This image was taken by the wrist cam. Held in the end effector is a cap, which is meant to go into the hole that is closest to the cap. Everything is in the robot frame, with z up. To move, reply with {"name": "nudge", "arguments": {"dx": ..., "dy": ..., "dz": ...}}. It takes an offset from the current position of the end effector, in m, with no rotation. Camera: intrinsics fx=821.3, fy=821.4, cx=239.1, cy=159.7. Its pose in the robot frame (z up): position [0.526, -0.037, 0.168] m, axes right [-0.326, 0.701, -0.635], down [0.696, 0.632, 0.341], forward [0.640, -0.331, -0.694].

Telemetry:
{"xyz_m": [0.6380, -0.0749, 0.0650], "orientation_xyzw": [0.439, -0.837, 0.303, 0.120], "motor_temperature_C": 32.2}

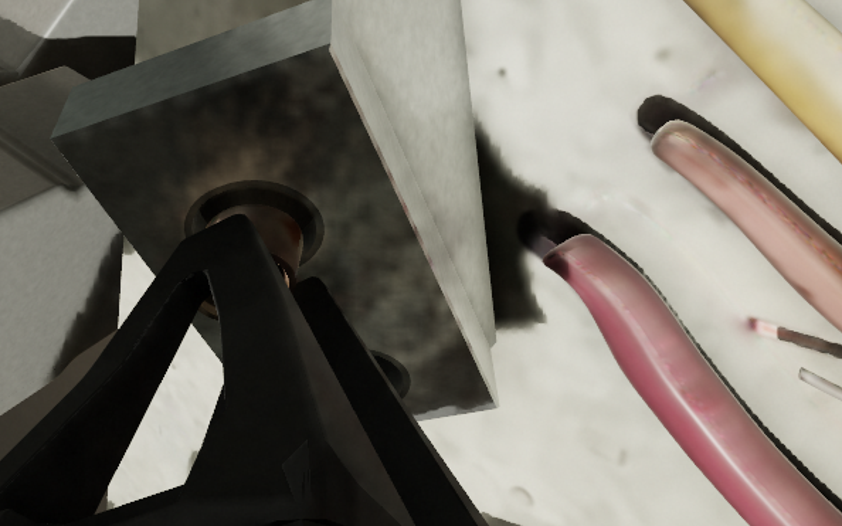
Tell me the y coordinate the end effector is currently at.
-0.0749 m

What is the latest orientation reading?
[0.439, -0.837, 0.303, 0.120]
